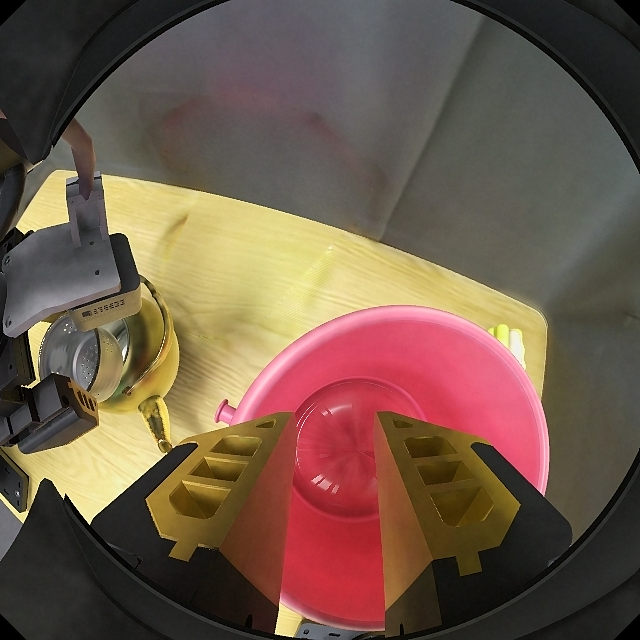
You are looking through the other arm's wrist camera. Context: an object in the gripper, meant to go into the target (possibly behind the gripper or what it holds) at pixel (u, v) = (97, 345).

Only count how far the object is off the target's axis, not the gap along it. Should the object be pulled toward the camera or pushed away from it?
pushed

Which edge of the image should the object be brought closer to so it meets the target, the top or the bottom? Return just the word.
top

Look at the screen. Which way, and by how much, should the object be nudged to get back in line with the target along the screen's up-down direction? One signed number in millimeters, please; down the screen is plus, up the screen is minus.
-18.3 mm

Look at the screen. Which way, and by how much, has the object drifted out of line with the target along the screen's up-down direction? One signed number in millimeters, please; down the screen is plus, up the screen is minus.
+18.3 mm
